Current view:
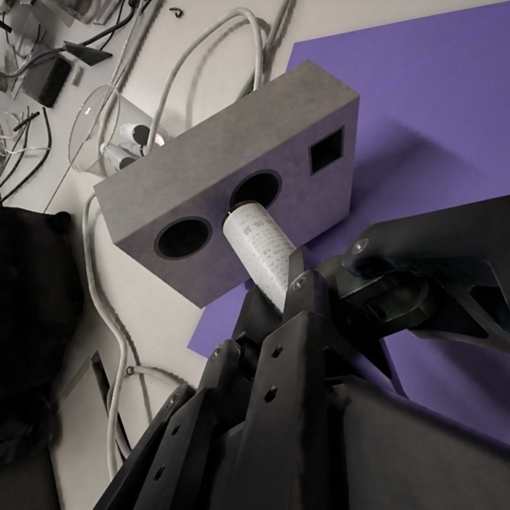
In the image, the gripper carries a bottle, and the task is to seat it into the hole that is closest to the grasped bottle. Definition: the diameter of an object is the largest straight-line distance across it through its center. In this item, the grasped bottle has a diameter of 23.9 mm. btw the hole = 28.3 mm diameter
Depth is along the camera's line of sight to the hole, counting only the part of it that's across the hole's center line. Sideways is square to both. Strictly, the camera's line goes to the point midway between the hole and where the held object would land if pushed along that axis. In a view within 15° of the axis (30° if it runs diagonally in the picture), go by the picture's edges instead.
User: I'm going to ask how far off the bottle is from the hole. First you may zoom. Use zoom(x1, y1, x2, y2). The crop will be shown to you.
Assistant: zoom(140, 120, 330, 310)
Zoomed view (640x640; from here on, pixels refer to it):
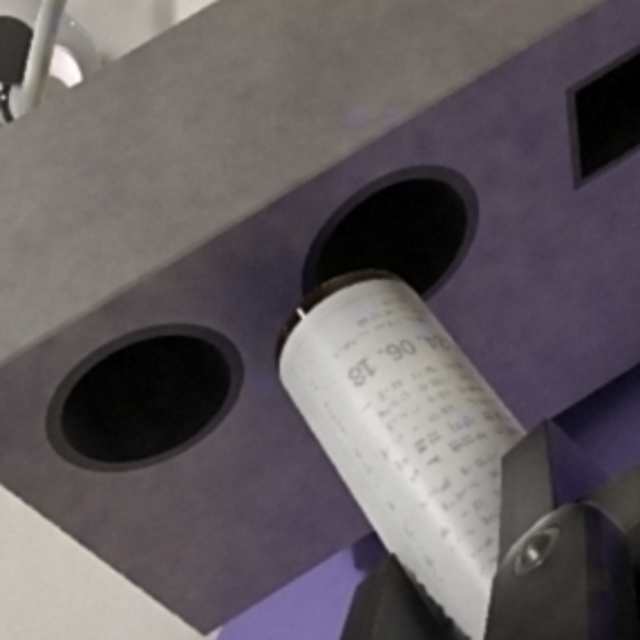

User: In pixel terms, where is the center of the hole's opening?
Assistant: [392, 252]

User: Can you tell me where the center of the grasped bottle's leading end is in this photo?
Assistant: [341, 327]

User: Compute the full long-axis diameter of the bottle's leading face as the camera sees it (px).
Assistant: 155 px

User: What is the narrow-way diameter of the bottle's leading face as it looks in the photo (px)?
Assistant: 96 px

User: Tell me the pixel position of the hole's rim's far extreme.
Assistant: [421, 295]

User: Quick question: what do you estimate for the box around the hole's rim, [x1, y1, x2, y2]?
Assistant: [315, 178, 467, 319]

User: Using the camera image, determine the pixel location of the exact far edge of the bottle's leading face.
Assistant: [370, 362]

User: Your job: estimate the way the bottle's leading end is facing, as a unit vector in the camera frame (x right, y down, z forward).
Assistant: [-0.48, -0.71, 0.51]

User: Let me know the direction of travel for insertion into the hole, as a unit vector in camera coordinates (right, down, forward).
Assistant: [-0.48, -0.72, 0.49]

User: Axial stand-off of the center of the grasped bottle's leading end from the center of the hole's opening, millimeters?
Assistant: 12 mm

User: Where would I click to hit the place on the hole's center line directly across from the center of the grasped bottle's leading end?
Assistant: [430, 300]

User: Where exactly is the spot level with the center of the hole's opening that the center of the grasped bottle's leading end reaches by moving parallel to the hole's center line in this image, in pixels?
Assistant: [305, 276]

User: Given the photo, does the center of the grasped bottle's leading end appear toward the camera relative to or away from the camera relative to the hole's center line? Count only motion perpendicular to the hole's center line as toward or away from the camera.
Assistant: Toward

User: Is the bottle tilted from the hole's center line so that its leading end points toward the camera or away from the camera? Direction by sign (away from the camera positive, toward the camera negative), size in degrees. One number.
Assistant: 1
